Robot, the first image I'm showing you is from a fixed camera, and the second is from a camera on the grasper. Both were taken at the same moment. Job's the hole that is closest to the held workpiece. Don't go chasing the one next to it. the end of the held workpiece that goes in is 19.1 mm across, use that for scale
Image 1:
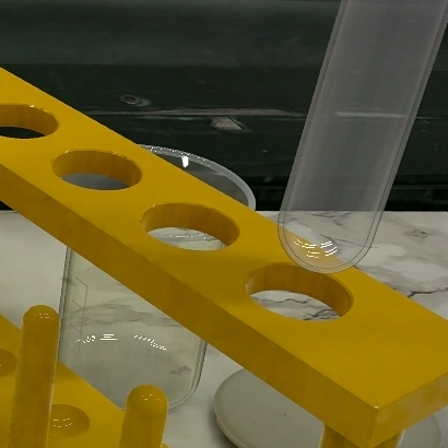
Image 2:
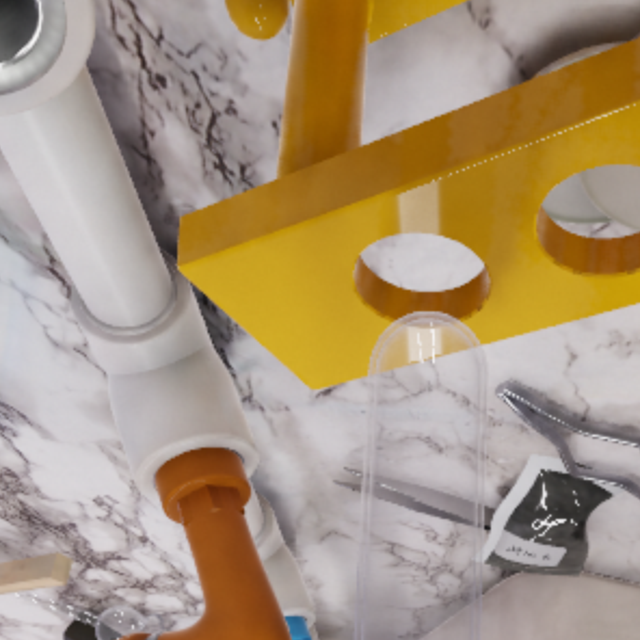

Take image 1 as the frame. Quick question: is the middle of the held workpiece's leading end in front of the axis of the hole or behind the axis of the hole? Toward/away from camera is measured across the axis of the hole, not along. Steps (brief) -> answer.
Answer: Image 1: leading end at (313, 266), hole at (298, 290)
Image 2: leading end at (431, 321), hole at (421, 283)
Let g be the gap along the axis, d the offset away from image 1's camera, and s the offset to the right in image 1
s ≈ 1.8 mm
In image 1 it looks 5.5 mm out along the axis: 0.87 g + 0.49 d = 5.5
In image 2 it looks 1.9 mm across the axis (right is positive): 0.9 d - 0.43 s = 1.9
Solving: g = 4.6 mm, d = 3.0 mm
Answer: behind

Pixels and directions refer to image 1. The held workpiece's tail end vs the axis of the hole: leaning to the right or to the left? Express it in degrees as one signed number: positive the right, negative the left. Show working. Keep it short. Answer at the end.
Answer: Leading end at (313, 266)
50 mm back along its center line: (385, 39)
If it were straight, that would be at (368, 38)
The difference has a component of 16.6 px to the right
At about 5.5 px/mm, that's 16.6 / 5.5 = 3.0 mm
Its tail end leans asin(3.0 / 50) = 3° that way, so its leading end points to the left
Answer: +3

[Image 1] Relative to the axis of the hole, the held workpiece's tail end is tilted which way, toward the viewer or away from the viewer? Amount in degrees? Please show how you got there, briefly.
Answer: Leading end at (313, 266)
50 mm back along its center line: (385, 39)
If it were straight, that would be at (368, 38)
The difference has a component of 2.7 px away from the viewer
At about 1.64 px/mm, that's 2.7 / 1.64 = 1.6 mm
Its tail end leans asin(1.6 / 50) = 2° that way, so its leading end points toward the viewer
Answer: away, 2 degrees
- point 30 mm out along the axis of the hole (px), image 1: (329, 160)
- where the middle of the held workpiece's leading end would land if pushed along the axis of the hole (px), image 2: (432, 296)
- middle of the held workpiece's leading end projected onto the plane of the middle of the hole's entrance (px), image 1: (308, 286)
